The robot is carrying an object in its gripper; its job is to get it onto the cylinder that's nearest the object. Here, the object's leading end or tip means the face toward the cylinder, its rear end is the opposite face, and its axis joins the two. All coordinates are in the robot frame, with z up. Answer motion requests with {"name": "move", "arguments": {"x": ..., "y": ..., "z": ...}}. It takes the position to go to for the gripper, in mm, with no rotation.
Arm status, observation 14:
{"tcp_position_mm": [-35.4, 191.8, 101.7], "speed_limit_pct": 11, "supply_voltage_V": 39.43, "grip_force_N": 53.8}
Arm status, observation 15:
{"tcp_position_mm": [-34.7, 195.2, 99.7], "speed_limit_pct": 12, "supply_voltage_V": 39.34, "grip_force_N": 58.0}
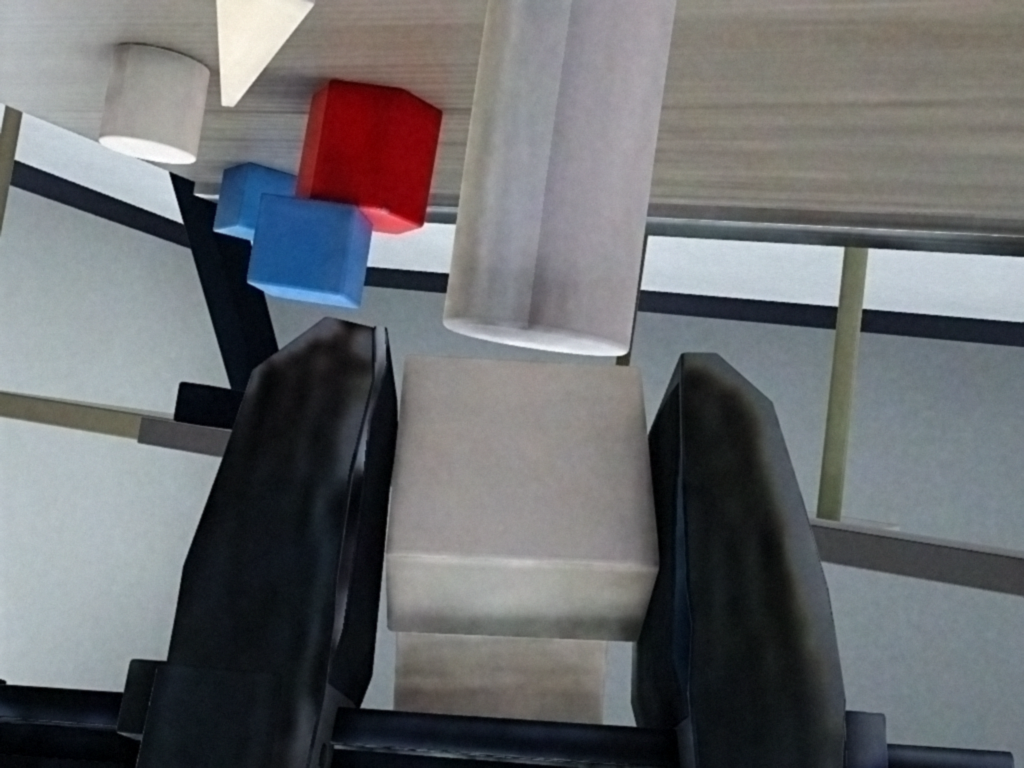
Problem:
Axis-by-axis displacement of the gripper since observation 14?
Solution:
[0.7, 3.4, -2.0]
